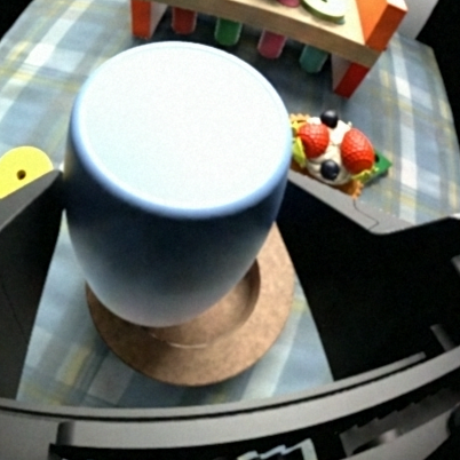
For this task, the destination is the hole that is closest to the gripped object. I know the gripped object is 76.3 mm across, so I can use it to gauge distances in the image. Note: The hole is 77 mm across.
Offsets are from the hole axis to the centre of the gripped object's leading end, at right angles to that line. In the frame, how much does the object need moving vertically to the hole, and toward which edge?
12 mm, toward the bottom edge
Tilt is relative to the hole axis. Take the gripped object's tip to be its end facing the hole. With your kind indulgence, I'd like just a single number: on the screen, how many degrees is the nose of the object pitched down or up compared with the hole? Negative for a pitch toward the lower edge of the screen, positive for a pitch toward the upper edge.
-4°
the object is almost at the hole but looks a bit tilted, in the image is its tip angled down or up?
its tip is angled down.
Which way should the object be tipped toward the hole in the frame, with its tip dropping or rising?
rising
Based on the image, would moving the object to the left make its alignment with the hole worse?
Yes
